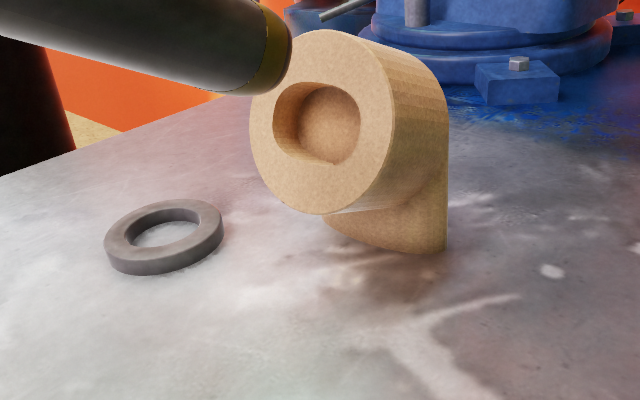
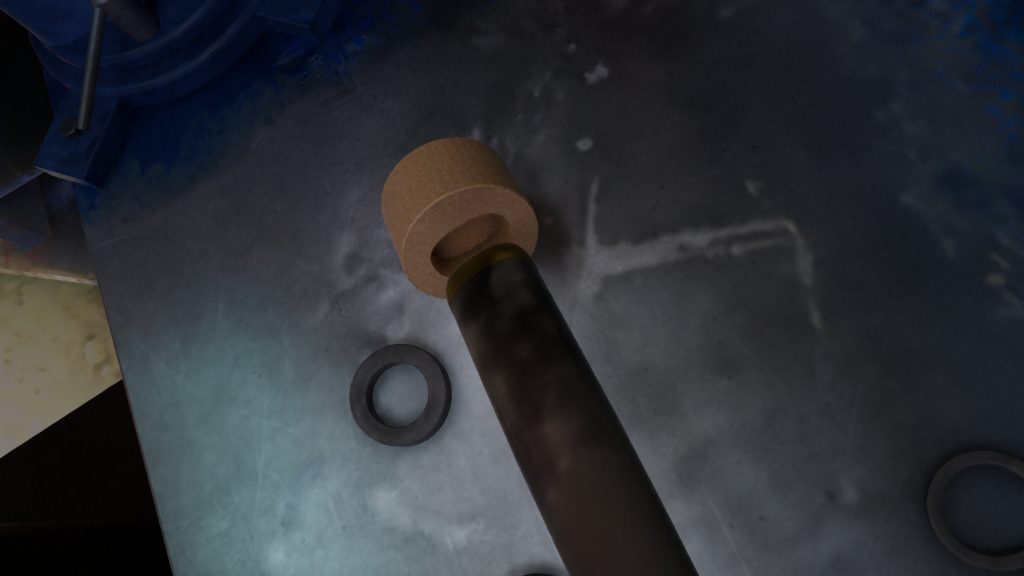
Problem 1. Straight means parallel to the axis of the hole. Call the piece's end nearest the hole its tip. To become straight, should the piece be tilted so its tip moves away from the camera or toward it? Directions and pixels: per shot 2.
It should be tilted so its tip moves toward the camera.
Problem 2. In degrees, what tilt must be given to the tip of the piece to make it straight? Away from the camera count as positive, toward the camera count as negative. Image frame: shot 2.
-5°
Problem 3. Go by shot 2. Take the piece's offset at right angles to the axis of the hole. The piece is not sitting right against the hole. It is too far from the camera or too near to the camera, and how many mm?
Too near to the camera, by 15.0 mm.
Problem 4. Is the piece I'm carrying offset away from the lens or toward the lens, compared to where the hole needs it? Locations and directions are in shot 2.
It's offset toward the lens.
